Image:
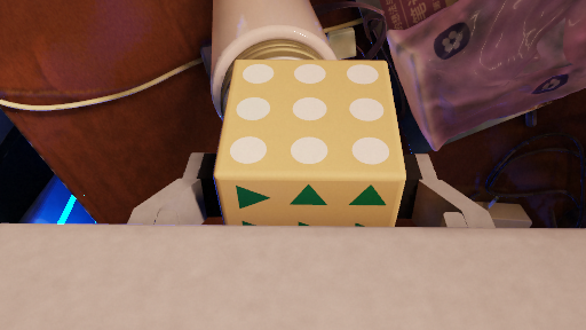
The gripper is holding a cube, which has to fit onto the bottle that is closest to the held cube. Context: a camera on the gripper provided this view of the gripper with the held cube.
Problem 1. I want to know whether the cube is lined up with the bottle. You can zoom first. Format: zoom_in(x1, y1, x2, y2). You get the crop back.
zoom_in(90, 0, 420, 330)
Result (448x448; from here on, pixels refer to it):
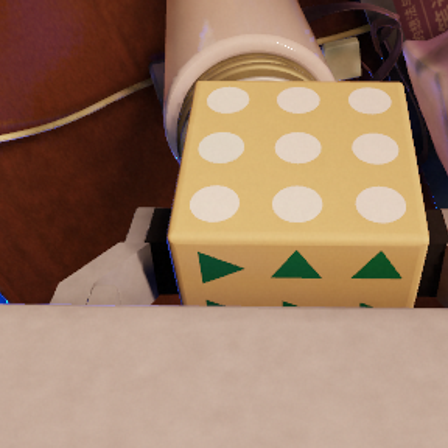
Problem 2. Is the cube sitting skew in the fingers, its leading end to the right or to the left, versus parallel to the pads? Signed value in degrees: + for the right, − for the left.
0
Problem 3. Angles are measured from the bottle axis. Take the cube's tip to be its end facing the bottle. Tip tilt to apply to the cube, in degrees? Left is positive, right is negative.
+11°
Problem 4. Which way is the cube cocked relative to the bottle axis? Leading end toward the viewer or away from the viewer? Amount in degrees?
toward, 10°
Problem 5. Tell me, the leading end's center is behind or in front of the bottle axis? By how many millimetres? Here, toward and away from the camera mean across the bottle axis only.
in front, 6.7 mm
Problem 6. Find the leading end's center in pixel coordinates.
(297, 155)
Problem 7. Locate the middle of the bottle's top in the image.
(261, 152)
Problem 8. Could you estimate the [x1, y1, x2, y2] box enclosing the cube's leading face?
[194, 77, 403, 219]
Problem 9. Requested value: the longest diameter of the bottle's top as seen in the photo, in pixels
160 px
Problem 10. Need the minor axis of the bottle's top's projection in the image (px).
138 px
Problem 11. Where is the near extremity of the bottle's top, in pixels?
(240, 79)
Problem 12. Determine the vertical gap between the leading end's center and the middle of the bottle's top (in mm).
18.5 mm
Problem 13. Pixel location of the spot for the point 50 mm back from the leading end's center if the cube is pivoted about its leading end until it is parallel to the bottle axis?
(329, 260)
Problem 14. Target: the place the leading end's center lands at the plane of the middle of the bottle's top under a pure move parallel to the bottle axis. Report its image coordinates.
(288, 127)
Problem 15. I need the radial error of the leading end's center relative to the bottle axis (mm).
12.9 mm
